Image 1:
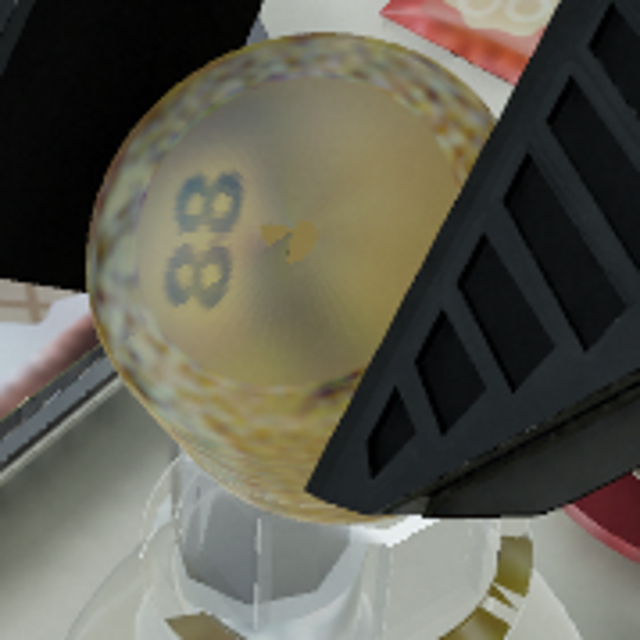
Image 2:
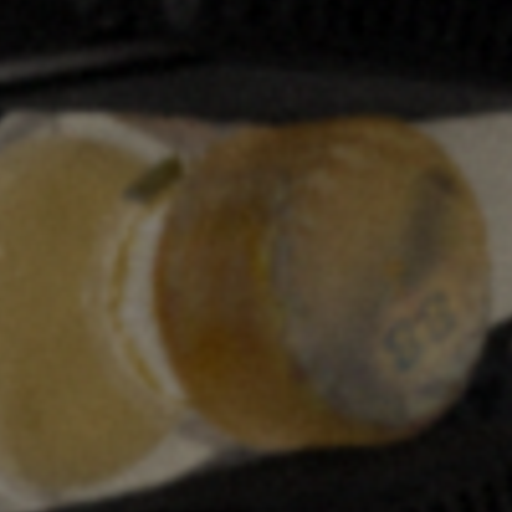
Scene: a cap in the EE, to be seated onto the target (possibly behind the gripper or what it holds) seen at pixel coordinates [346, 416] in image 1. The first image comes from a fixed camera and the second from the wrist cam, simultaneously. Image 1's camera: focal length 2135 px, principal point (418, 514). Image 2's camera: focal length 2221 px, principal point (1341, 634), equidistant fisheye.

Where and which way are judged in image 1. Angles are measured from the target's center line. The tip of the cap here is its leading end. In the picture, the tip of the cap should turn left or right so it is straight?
left
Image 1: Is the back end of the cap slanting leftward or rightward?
It slants leftward.
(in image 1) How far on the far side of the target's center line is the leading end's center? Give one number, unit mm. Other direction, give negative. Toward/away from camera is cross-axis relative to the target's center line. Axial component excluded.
+0.3
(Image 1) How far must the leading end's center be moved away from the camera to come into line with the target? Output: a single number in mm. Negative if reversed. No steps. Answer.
-0.3
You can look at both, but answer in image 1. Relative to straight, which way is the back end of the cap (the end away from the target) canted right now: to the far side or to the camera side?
Camera side
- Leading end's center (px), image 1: (357, 322)
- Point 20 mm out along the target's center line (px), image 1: (362, 218)
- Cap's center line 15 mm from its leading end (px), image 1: (302, 239)
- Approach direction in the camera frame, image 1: [-0.08, 0.64, 0.76]
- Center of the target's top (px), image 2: (255, 291)
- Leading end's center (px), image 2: (272, 288)
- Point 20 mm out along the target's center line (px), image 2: (299, 284)
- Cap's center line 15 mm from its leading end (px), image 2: (377, 279)
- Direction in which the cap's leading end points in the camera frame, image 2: [-0.93, -0.04, 0.36]
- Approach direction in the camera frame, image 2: [-0.64, -0.11, 0.76]
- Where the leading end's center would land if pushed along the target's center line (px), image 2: (251, 291)
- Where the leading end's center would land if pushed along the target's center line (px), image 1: (349, 413)
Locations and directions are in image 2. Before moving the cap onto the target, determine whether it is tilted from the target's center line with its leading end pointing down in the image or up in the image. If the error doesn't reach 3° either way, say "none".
none
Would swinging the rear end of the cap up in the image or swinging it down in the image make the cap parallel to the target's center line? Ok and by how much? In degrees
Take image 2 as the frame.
Down, 1°
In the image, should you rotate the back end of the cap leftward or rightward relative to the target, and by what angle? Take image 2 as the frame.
Leftward, 29°
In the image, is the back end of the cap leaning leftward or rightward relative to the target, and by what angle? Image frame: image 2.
Rightward, 29°
